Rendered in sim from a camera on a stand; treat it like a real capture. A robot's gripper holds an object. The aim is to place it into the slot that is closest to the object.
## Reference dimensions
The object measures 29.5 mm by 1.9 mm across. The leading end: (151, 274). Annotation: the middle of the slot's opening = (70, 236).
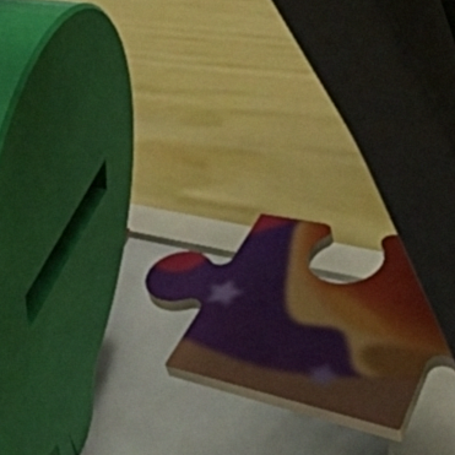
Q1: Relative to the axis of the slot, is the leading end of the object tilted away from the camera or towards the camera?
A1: Away

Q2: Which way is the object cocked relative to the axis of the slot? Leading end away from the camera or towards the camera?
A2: Away

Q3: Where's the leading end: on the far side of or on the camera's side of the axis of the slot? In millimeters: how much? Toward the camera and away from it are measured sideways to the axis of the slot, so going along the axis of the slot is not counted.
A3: 3 mm to the far side

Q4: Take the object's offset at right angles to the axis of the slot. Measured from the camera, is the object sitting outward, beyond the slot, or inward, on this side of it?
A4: Outward

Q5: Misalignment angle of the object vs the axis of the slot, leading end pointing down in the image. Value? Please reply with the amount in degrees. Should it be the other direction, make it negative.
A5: -2

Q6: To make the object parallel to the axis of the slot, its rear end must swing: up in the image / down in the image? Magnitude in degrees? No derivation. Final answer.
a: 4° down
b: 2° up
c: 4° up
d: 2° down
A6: b

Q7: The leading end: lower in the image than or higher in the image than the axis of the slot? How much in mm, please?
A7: 3 mm lower

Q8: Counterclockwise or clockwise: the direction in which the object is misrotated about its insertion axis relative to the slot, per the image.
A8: counterclockwise

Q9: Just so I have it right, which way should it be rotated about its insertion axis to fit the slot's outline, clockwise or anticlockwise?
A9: Clockwise
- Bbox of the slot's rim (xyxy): [25, 158, 106, 331]
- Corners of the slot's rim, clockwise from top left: (105, 158), (106, 189), (28, 331), (25, 295)
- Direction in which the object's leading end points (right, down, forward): [-0.81, -0.08, 0.58]
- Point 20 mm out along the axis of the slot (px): (210, 260)
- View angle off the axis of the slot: 73°
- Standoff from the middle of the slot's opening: 12 mm
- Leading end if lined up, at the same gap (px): (150, 250)
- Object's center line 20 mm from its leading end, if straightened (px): (294, 299)
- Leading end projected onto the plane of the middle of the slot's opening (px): (73, 260)
